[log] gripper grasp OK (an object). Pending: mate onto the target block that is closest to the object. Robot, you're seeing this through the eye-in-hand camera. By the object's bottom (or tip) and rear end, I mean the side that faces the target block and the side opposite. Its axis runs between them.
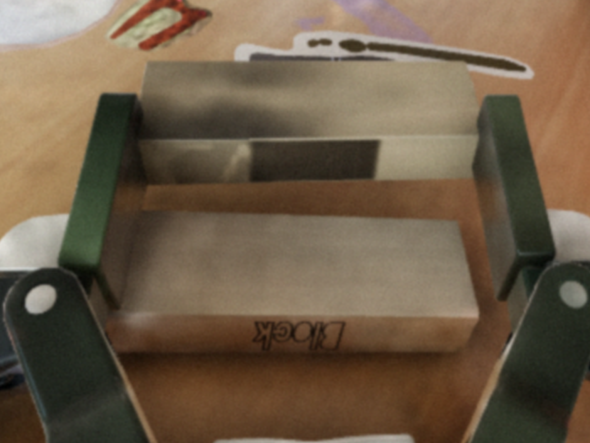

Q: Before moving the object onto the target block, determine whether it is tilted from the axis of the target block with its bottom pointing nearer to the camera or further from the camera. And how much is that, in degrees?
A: further, 2 degrees
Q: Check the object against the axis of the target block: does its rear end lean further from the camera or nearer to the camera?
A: nearer
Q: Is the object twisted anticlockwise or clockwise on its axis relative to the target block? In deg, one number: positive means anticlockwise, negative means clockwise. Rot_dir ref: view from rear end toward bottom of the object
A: 1
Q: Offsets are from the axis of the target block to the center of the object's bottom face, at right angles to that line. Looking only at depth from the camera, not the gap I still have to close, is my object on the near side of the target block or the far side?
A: It's on the far side.
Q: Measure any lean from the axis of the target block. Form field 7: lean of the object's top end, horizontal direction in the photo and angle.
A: Left, 5°
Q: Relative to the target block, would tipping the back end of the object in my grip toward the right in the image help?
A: Yes
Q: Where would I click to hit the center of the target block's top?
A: [298, 261]
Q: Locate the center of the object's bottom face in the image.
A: [310, 141]
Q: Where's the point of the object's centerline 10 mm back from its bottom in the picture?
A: [312, 111]
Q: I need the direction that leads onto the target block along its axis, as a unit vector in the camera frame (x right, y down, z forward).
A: [-0.18, 0.77, 0.61]
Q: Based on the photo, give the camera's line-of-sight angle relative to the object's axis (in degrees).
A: 42 degrees
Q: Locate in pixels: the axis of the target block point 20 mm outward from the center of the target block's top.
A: [310, 201]
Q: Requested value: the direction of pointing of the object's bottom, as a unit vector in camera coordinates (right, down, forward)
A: [-0.09, 0.76, 0.64]
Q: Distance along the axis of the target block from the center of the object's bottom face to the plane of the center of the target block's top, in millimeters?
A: 6 mm
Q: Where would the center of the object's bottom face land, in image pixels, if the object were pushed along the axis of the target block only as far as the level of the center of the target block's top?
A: [306, 159]
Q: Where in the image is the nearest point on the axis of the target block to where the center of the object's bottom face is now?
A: [301, 243]
